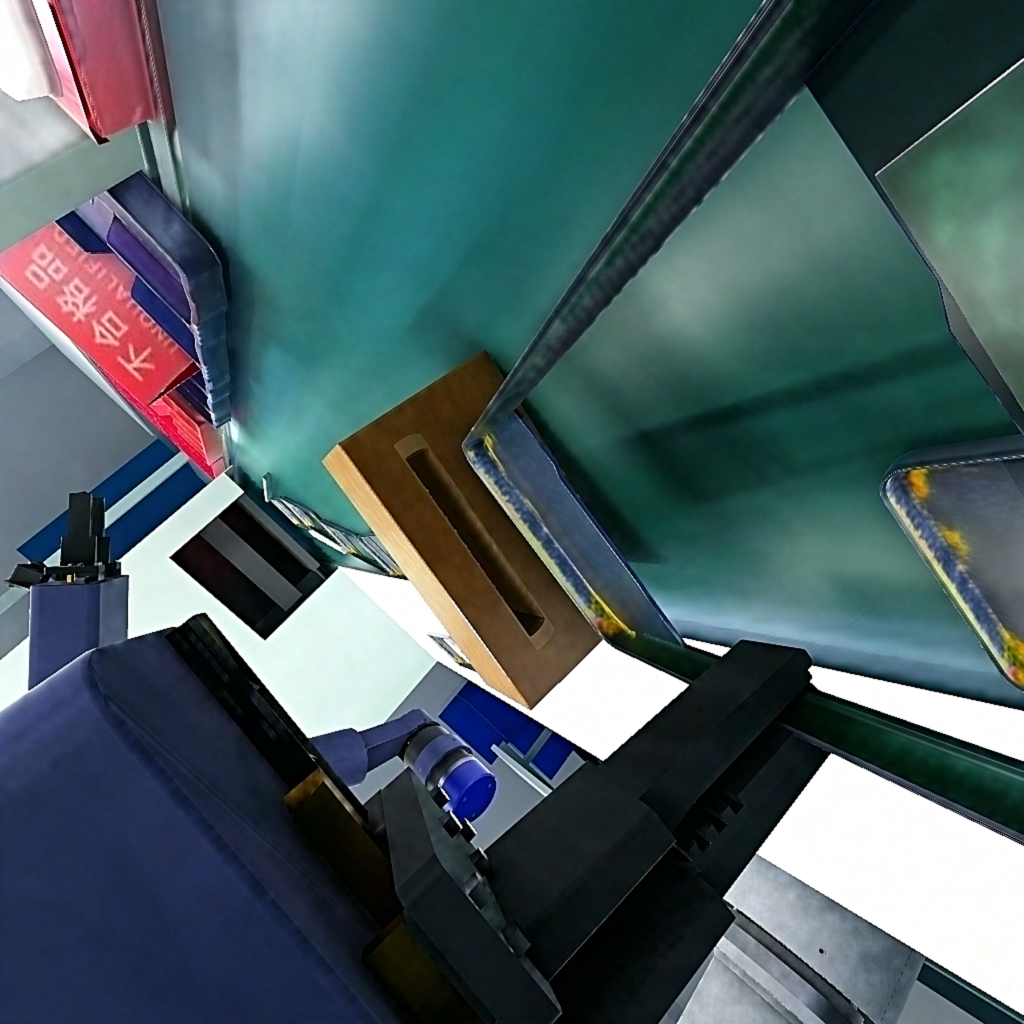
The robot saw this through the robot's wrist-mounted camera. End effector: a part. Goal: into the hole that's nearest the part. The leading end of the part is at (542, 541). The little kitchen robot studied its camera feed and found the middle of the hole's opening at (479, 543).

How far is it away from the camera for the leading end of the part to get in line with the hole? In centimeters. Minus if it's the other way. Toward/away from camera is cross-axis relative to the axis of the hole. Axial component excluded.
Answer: -0.95
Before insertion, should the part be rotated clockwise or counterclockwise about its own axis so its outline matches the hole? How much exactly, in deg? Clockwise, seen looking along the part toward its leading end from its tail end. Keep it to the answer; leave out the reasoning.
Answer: 1° clockwise
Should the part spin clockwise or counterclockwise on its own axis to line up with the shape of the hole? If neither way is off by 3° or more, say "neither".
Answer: neither
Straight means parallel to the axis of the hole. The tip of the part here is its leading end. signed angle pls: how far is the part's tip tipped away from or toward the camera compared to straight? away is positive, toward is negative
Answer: +13°
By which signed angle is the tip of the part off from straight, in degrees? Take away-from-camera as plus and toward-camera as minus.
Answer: +13°
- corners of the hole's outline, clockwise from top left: (404, 458), (425, 444), (547, 621), (530, 637)
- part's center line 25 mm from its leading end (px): (565, 540)
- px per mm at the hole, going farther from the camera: 2.6
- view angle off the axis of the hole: 21°
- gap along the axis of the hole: 2.98 cm
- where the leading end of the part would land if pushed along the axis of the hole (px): (504, 541)
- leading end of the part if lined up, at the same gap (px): (514, 543)
